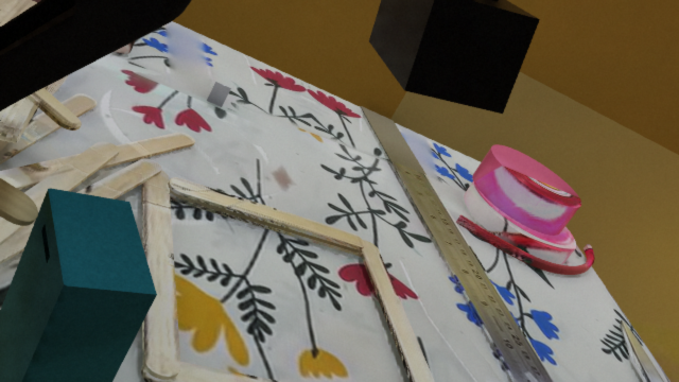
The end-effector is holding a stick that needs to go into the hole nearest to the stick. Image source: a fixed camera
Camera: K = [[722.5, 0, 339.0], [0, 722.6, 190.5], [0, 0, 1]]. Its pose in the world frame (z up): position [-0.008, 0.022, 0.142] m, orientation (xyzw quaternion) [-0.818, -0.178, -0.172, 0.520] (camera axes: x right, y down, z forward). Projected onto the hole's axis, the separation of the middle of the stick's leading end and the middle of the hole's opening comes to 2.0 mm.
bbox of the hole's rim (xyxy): [41, 222, 49, 264]

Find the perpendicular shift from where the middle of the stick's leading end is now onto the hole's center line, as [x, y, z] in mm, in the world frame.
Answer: [4.3, -6.5, -1.2]
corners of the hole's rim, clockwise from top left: [44, 222], [49, 256], [46, 264], [41, 230]
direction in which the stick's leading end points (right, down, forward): [0.71, 0.56, 0.42]
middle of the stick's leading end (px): [35, 218]
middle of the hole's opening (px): [45, 243]

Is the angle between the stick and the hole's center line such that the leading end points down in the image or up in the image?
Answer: down

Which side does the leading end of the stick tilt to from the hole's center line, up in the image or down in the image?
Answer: down

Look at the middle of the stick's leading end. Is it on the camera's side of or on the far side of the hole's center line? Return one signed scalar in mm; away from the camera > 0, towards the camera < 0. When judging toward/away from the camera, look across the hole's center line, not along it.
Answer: 6

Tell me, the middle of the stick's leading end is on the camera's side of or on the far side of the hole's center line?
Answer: far side

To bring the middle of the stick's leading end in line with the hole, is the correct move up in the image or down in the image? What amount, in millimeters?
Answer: down, 6 mm

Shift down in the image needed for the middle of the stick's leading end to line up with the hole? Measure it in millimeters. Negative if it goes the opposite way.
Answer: 6
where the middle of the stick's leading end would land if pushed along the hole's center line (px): [43, 219]

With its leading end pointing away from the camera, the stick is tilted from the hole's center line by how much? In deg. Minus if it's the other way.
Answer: -4.5

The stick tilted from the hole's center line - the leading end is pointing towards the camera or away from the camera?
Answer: towards

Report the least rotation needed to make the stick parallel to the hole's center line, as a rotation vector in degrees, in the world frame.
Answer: [9, -14, 18]
